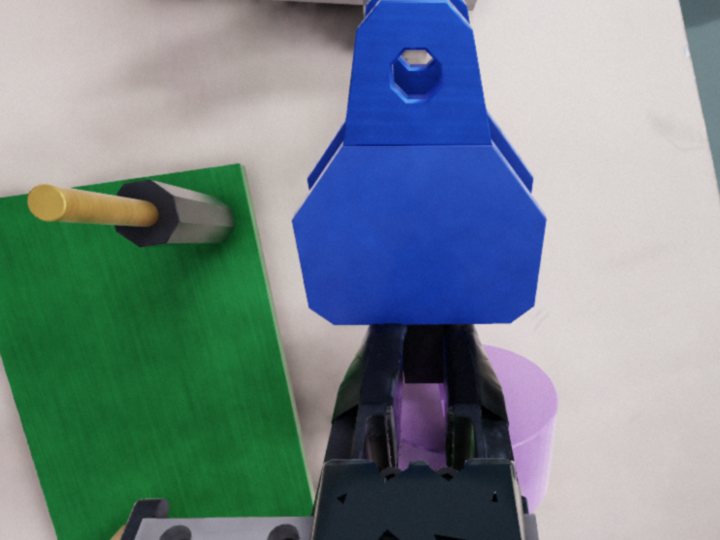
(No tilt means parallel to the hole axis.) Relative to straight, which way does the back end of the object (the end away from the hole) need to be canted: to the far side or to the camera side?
Far side
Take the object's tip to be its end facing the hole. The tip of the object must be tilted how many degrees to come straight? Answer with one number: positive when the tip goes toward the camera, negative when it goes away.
+11°
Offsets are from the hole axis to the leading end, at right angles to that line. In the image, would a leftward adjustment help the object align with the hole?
No
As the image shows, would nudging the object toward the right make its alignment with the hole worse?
No
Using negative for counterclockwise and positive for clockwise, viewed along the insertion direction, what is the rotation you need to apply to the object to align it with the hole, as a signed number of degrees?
-5°
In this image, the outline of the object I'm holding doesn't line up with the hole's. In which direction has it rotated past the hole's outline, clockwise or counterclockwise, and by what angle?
Clockwise, 5°.
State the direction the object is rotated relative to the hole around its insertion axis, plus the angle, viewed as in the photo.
clockwise, 5°
